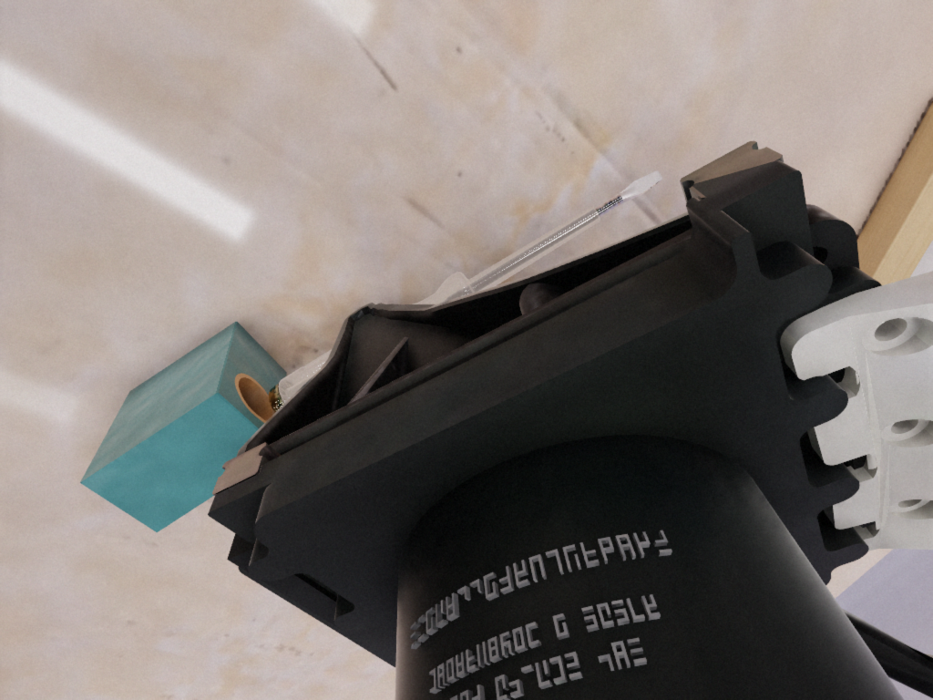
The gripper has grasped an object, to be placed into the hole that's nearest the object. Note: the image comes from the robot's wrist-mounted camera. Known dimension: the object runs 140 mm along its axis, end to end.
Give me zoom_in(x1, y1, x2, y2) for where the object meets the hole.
zoom_in(210, 350, 340, 480)
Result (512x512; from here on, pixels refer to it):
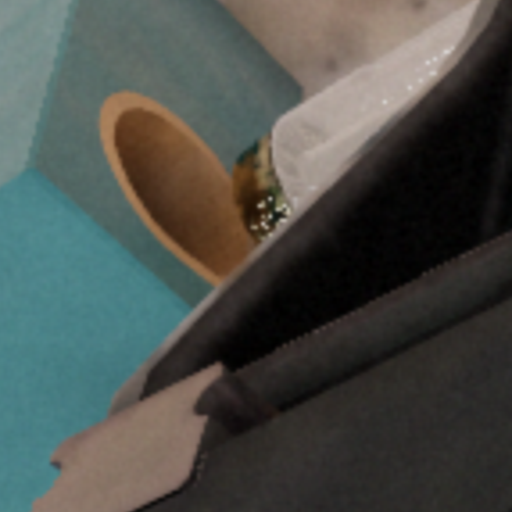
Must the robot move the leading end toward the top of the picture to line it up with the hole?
yes
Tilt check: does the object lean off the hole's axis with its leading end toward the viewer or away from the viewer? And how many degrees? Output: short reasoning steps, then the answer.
If it were straight, the object would be seen about 68° from end-on
It's seen about 62° from end-on
Its rear end leans 68 - 62 = 6° toward the viewer, so its leading end points away from the viewer
Final answer: 6 degrees away
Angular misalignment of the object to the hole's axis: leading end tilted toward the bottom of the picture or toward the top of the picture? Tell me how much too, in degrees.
2 degrees up
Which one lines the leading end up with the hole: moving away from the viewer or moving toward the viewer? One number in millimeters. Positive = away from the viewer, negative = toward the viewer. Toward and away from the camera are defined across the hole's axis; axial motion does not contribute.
-5.0
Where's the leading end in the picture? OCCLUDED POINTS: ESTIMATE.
(272, 222)
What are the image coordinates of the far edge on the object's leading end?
(302, 202)
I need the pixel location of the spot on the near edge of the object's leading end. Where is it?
(240, 244)
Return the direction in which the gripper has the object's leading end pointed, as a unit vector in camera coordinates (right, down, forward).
[-0.85, 0.50, 0.13]
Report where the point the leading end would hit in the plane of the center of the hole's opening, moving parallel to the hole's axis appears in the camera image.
(248, 238)
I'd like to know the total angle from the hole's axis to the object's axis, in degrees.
6
